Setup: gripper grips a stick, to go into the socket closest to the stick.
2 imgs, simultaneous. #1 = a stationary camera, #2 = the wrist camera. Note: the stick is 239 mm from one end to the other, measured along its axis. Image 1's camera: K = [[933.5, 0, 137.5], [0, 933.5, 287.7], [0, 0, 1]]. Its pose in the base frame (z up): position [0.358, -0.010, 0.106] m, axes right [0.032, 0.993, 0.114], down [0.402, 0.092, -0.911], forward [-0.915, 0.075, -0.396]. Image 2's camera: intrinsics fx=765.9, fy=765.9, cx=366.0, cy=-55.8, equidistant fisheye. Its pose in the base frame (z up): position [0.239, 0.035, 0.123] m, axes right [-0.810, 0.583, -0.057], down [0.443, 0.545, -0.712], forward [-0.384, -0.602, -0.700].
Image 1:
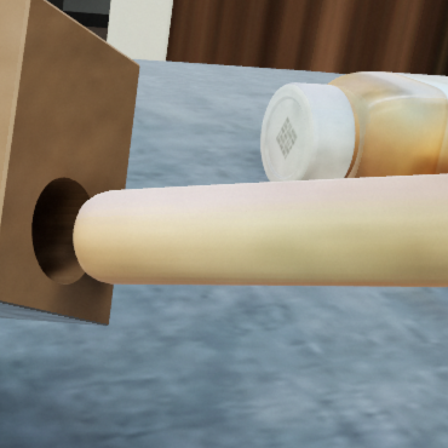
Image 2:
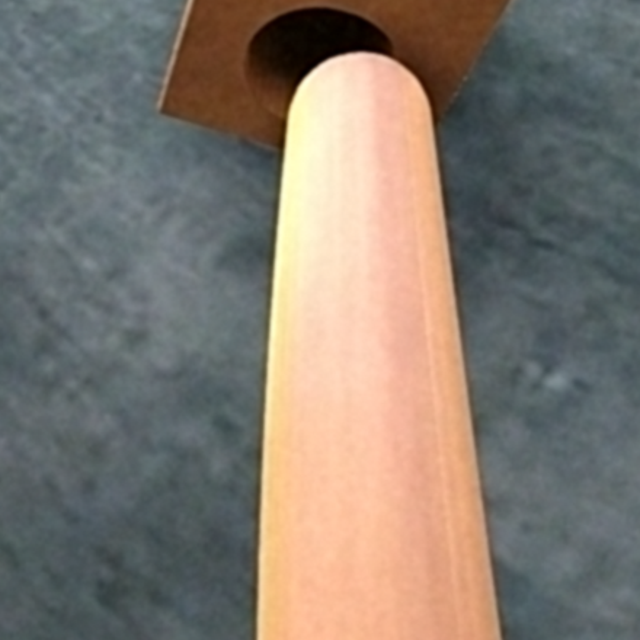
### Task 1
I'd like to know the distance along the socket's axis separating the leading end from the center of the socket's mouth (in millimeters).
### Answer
2
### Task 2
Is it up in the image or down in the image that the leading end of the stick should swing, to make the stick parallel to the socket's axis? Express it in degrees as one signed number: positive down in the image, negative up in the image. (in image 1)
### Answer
-1
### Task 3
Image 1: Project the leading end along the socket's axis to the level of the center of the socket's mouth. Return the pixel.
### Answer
(81, 237)
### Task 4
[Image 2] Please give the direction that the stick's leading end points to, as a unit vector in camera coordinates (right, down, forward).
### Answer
[-0.04, -0.46, 0.89]
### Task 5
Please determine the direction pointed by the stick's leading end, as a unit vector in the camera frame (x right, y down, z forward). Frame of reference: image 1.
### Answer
[-0.85, -0.02, 0.52]
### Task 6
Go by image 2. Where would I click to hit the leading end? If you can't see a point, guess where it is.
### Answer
(358, 91)
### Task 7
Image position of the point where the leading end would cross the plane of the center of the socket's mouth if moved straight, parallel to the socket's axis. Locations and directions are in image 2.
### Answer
(358, 83)
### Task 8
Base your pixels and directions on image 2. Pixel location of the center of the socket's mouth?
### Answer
(321, 71)
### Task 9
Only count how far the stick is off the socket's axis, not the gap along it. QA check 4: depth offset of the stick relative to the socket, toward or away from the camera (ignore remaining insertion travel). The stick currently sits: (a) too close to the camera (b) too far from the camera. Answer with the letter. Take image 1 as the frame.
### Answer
b
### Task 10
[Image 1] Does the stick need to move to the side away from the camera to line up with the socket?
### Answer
No
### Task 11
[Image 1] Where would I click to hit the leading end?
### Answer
(89, 237)
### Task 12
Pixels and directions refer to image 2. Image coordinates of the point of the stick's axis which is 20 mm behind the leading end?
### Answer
(366, 225)
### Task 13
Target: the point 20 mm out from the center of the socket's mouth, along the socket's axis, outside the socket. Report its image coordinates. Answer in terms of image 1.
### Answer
(173, 232)
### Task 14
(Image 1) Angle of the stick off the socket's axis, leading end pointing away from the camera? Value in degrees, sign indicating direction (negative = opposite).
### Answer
0
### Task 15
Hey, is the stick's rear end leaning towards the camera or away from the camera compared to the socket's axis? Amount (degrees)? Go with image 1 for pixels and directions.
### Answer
0 degrees
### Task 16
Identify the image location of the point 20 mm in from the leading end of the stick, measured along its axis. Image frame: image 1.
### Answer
(197, 236)
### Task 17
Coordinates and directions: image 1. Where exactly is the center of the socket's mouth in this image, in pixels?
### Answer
(65, 231)
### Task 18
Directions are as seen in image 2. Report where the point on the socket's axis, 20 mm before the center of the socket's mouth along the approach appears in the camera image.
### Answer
(317, 204)
